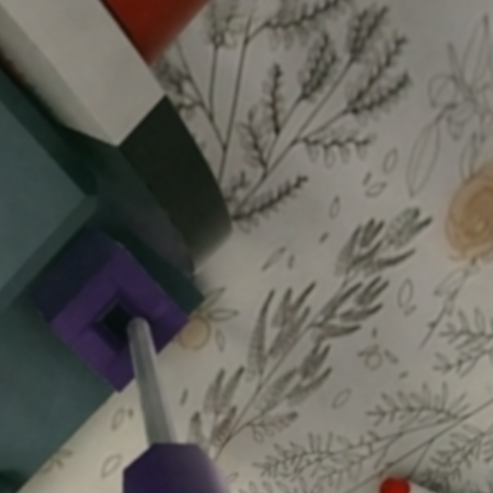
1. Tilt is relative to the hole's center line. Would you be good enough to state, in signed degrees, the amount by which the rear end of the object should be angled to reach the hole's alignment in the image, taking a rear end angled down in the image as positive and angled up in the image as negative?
-3°
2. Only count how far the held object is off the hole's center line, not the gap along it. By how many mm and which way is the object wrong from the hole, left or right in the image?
3.8 mm right
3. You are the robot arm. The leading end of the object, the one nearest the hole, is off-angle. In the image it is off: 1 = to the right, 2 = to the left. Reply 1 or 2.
1
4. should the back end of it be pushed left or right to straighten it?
right
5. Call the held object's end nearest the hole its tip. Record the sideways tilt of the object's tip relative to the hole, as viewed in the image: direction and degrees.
Right, 11°
